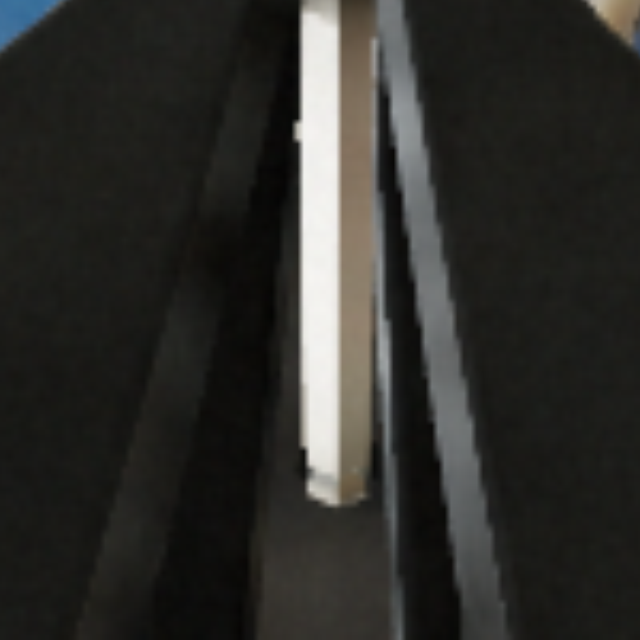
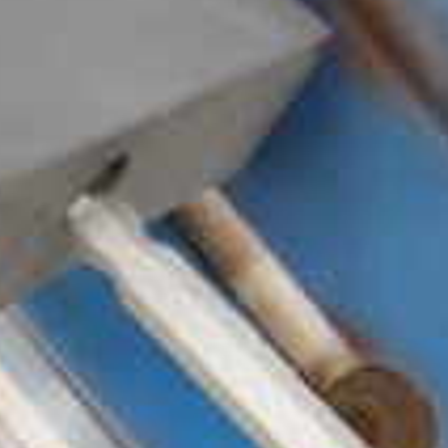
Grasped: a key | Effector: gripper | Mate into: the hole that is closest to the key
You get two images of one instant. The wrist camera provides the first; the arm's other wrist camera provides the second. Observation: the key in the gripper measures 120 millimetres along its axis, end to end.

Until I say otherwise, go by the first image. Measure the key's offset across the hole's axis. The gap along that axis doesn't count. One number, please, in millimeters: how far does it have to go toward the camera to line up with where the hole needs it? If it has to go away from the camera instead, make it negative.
-3.4 mm
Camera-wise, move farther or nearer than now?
Farther
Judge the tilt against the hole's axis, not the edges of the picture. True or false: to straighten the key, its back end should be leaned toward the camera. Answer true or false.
false
